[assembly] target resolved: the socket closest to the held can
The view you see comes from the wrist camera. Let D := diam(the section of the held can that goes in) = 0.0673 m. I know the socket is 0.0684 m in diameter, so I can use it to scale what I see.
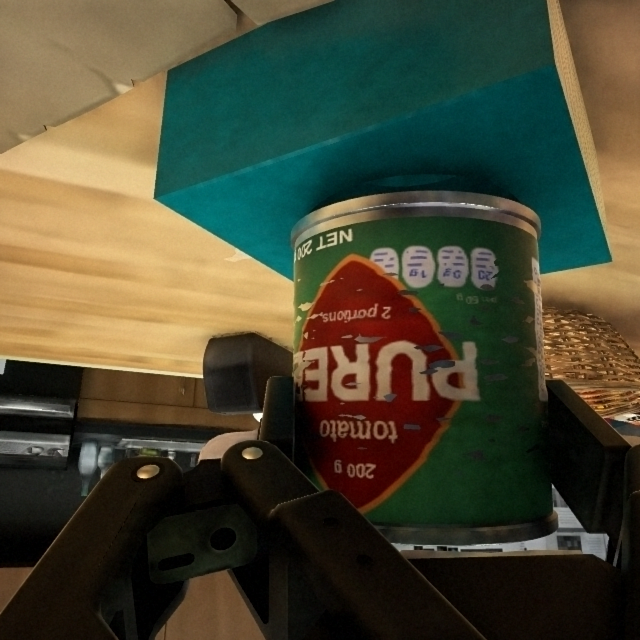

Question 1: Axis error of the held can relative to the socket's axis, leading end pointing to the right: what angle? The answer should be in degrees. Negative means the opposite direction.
+1

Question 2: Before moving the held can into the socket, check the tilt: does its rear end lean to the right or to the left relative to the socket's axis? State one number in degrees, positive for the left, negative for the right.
+1

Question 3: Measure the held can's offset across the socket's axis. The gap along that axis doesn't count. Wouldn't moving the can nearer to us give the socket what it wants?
No

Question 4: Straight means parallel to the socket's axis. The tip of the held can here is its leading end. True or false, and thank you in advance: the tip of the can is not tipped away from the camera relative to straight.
True

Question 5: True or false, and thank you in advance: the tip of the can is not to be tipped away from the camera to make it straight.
False
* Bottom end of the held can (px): [411, 235]
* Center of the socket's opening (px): [411, 233]
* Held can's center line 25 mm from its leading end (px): [413, 323]
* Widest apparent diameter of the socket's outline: 225 px
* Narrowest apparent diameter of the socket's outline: 99 px
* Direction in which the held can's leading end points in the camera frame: [0.01, -0.99, 0.16]
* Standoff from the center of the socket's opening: 9.6 mm
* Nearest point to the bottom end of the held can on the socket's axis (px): [412, 261]
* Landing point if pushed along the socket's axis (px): [410, 204]
